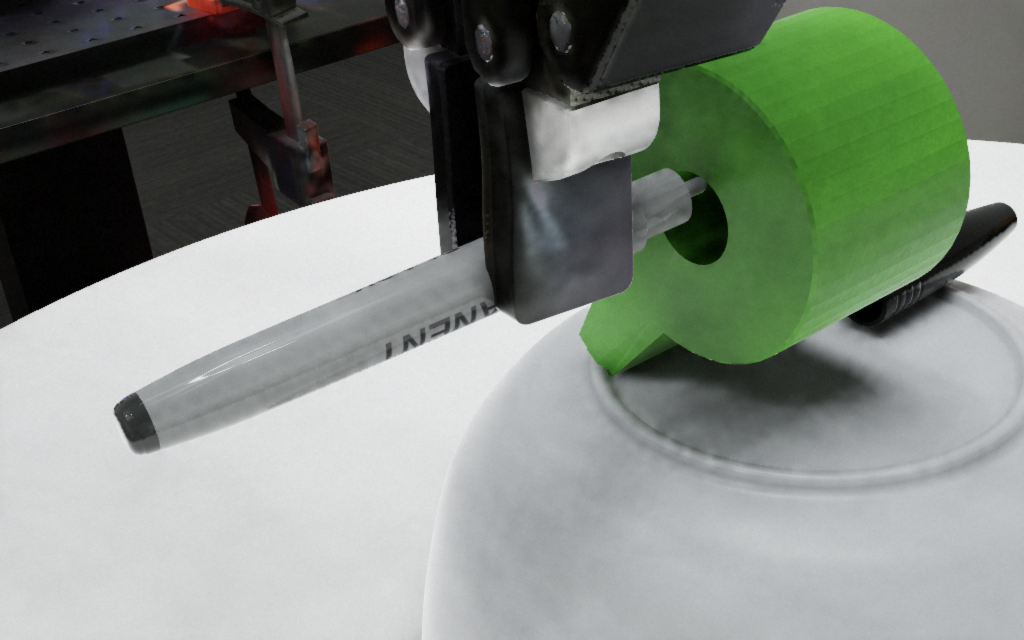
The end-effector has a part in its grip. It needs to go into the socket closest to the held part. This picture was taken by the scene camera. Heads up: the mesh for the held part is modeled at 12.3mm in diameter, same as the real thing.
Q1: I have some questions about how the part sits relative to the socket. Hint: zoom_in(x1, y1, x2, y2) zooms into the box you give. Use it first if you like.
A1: zoom_in(570, 0, 910, 340)
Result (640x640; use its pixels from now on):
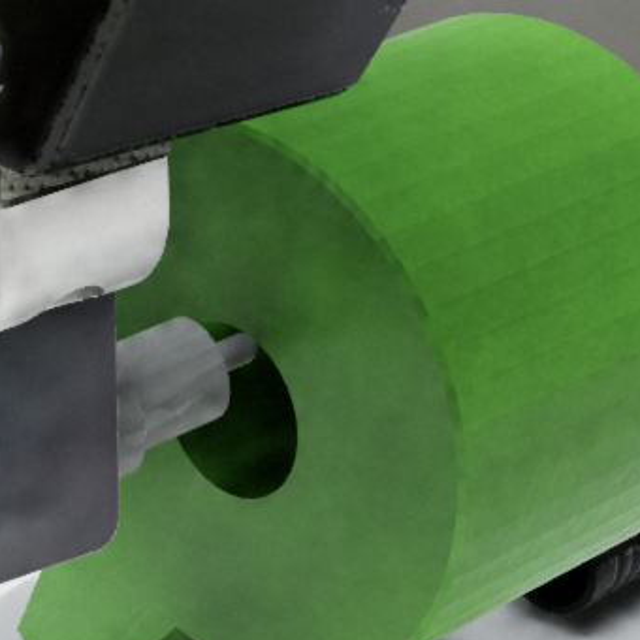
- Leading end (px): (254, 343)
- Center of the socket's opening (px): (229, 410)
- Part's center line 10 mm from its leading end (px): (164, 381)
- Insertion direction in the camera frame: [0.78, -0.35, 0.52]
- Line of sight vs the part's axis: 57°
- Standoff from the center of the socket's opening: 0.8 mm
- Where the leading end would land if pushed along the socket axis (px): (260, 340)
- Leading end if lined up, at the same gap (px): (222, 413)

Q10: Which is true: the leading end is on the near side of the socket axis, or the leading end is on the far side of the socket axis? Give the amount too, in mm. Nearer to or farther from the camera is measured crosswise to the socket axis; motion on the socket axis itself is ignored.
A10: 7.7 mm to the near side

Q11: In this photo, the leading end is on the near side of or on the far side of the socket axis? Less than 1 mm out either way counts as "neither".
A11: Near side

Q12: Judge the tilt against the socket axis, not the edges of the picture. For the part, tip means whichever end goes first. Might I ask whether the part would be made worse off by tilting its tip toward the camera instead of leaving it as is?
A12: Yes

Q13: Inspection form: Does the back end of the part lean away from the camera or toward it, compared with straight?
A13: The back end leans 8° away from the camera.
